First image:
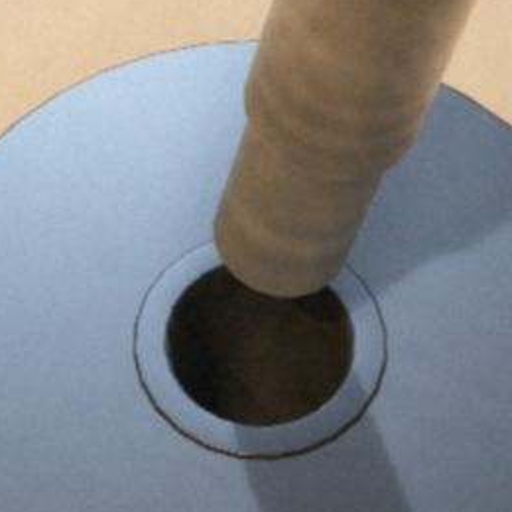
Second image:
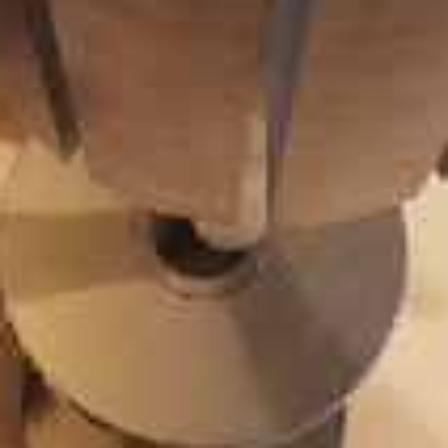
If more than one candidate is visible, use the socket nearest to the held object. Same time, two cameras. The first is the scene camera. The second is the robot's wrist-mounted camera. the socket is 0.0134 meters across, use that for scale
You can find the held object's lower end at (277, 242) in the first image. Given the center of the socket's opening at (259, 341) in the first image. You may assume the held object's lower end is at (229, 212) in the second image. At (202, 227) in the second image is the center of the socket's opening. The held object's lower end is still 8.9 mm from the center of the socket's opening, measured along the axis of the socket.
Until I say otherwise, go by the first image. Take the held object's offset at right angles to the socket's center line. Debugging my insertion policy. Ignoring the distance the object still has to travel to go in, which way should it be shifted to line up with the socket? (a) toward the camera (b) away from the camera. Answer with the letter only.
a
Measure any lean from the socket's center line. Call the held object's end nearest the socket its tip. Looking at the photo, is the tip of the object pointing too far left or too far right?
It's pointing too far left.
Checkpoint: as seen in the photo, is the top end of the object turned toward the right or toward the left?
right
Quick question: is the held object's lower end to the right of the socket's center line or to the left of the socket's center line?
right
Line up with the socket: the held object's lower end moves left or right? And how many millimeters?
left, 1.4 mm
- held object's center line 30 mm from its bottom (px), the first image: (366, 14)
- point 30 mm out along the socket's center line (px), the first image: (256, 128)
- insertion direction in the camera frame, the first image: [0.10, 0.58, 0.81]
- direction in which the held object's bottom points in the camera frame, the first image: [-0.09, 0.57, 0.82]
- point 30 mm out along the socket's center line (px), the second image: (214, 113)
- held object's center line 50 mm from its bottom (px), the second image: (244, 66)
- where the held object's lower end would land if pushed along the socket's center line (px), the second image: (225, 242)
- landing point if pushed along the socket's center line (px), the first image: (277, 301)
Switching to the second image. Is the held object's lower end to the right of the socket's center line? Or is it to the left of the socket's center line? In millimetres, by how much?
right, 3.3 mm
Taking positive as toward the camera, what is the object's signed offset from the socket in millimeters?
+1.6 mm
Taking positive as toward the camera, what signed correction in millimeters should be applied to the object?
-1.6 mm
